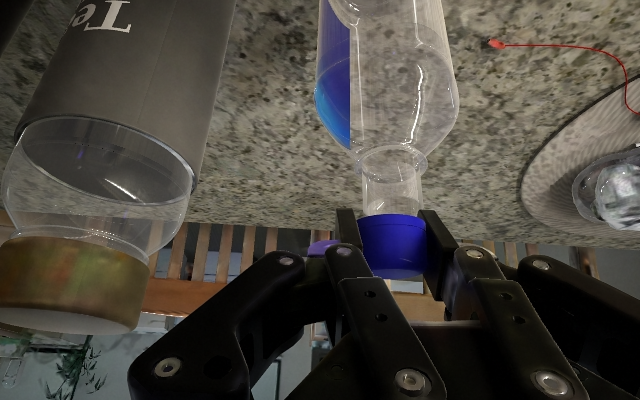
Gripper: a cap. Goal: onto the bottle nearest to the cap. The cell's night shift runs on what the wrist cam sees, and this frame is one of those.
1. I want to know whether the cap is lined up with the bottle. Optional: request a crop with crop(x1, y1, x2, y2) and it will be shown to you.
crop(310, 170, 430, 290)
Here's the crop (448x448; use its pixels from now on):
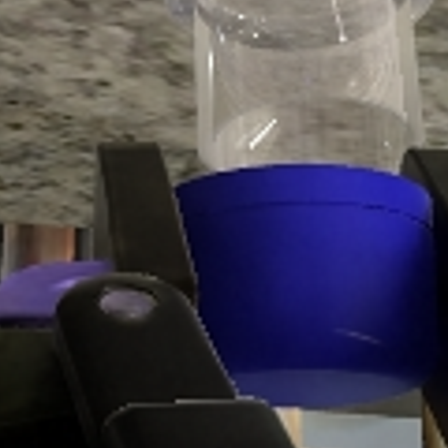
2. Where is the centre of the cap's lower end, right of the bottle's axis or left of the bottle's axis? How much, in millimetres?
3 mm left
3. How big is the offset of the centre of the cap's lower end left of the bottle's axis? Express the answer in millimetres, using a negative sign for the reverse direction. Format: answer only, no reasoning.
3
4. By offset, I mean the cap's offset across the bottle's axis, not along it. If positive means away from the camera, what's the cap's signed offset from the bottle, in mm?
-3 mm
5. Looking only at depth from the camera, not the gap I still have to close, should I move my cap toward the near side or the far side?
Toward the far side.
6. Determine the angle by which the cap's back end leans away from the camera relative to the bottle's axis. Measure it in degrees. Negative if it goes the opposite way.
8
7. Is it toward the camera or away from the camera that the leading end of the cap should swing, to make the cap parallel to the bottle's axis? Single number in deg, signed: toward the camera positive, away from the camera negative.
-8
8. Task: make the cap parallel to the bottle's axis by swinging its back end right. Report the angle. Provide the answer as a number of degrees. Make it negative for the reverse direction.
1
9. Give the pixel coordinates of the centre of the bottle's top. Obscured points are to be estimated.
[309, 146]
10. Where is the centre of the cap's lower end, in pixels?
[289, 206]
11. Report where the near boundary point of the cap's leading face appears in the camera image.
[285, 162]
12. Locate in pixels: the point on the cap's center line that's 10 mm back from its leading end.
[293, 296]
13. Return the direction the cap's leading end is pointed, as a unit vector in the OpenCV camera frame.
[0.02, -0.93, 0.36]
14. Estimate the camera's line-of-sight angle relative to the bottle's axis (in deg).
63
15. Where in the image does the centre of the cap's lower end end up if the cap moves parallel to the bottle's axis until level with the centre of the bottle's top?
[285, 135]
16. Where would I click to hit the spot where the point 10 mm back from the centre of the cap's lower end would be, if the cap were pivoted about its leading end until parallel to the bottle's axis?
[293, 292]
